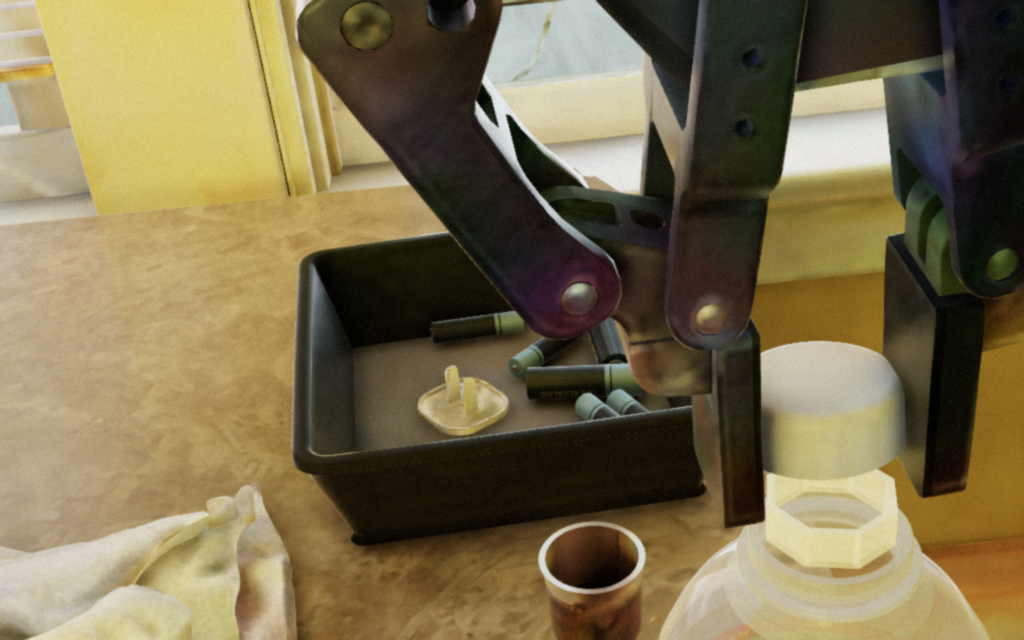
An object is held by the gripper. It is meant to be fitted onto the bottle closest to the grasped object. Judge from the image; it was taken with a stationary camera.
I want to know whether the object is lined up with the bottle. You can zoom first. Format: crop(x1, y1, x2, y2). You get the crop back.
crop(630, 300, 960, 630)
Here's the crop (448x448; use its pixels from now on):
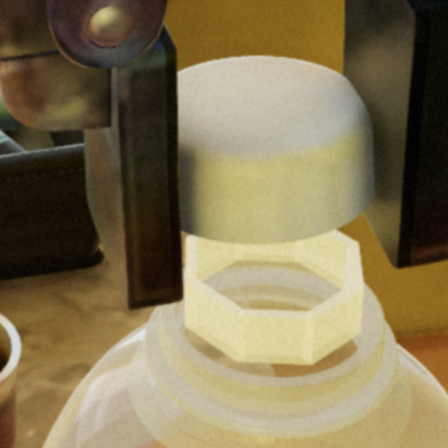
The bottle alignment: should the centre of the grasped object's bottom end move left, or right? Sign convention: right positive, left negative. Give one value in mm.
2.3
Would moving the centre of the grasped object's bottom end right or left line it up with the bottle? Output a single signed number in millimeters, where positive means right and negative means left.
2.3
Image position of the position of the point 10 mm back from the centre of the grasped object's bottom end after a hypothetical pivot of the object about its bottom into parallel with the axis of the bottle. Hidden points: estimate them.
(258, 114)
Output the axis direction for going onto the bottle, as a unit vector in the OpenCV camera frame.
[0.09, 0.86, 0.51]
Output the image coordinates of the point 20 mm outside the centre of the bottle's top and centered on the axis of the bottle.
(278, 129)
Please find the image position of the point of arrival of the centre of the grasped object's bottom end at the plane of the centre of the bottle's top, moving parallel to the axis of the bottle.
(252, 267)
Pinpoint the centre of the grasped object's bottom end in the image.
(255, 182)
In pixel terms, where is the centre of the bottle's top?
(272, 261)
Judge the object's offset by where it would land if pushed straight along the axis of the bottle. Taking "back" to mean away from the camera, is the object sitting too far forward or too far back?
too far forward
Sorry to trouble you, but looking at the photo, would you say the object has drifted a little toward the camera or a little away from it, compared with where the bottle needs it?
toward
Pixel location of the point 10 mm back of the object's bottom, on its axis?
(253, 110)
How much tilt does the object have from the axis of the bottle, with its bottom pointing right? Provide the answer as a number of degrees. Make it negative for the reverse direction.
3
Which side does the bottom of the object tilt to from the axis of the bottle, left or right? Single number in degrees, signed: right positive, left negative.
3
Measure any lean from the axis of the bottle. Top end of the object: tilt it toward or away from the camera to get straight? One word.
toward
